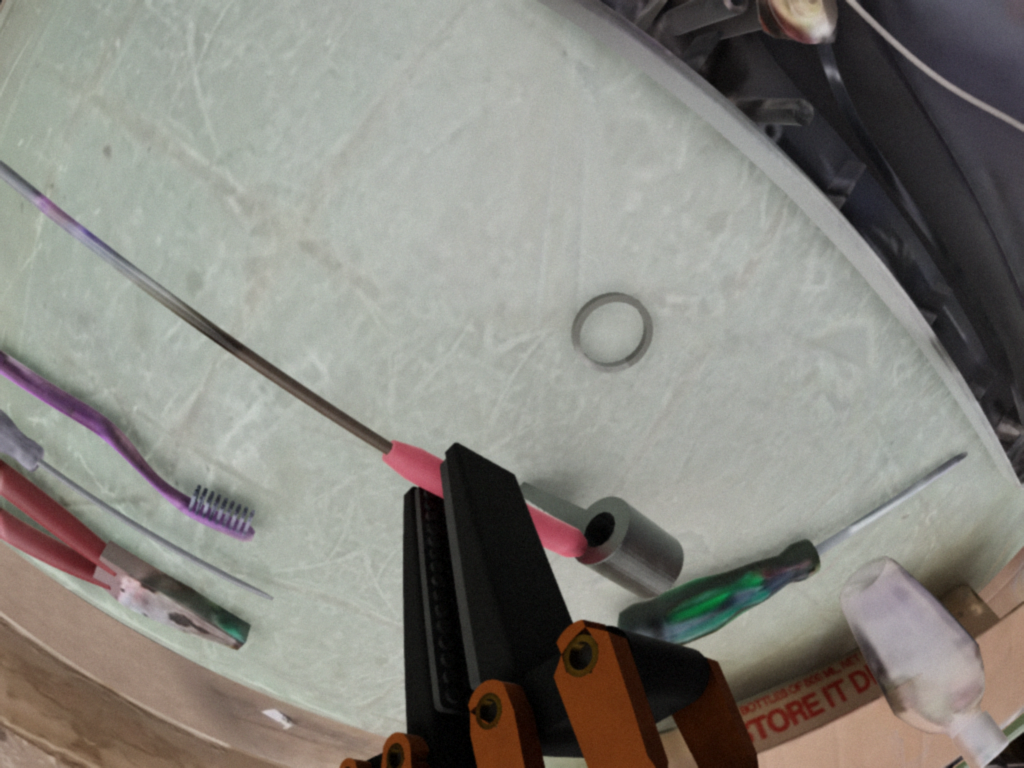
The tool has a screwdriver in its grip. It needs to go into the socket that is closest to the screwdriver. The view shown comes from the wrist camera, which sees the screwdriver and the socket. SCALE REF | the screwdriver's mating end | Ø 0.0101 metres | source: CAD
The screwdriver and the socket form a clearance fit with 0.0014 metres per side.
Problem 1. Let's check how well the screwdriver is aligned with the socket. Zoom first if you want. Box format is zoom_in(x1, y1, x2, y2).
zoom_in(540, 470, 650, 580)
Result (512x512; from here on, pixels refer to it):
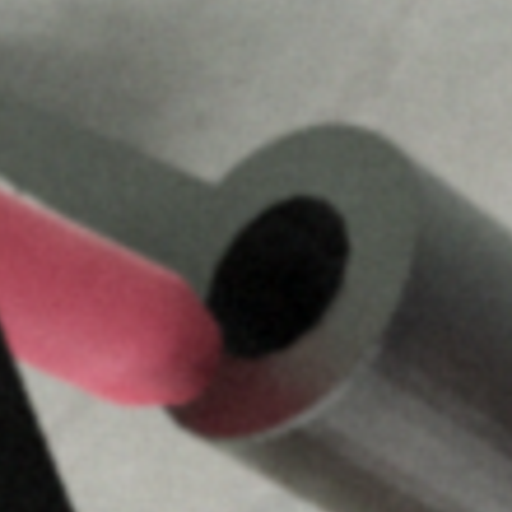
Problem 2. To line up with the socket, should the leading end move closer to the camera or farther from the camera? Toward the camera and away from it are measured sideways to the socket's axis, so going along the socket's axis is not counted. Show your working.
Leading end at (183, 358), socket at (276, 277)
Gap along the axis ≈ 1.0 mm
Pushed straight in, it lands at (192, 363)
Its miss has a component of 21.5 px farther from the camera
Scale that way ≈ 9.2 px/mm
Offset = 21.5 / 9.2 = 2.3 mm
=> Closer
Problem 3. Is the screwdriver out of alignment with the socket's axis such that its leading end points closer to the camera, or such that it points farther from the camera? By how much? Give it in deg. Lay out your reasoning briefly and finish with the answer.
If it were straight, the screwdriver would be seen about 50° from end-on
It's seen about 46° from end-on
Its rear end leans 50 - 46 = 4° closer to the camera, so its leading end points farther from the camera
=> 4° farther
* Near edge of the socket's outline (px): (328, 308)
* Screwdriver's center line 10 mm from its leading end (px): (88, 310)
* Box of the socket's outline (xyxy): [206, 196, 348, 359]
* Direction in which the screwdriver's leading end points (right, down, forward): [0.71, 0.51, 0.48]
